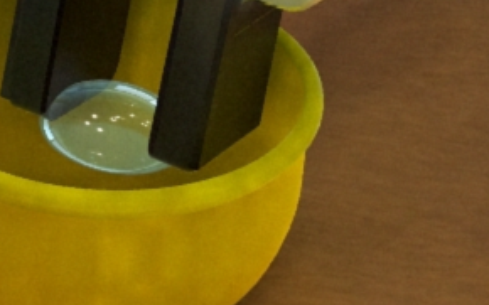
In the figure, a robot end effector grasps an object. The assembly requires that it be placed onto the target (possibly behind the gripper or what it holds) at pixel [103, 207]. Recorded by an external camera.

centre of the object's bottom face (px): (110, 146)
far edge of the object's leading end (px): (111, 113)
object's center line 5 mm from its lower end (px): (116, 114)
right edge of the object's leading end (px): (181, 158)
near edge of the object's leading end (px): (109, 180)
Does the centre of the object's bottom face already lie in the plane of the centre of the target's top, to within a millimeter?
no
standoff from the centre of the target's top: 9.7 mm
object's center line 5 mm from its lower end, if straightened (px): (112, 115)
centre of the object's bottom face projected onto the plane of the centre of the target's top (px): (107, 205)
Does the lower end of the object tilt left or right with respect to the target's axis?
left
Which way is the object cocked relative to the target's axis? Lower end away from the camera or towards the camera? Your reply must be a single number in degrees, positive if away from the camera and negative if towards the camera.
-4.5
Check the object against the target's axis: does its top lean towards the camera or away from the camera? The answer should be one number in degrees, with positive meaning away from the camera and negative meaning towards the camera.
4.5
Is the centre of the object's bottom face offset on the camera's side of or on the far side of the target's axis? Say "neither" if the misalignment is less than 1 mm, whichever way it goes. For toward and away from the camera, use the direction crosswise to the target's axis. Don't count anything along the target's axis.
neither
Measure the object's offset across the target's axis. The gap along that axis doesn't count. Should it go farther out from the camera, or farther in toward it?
Farther in toward the camera, 0.7 mm.
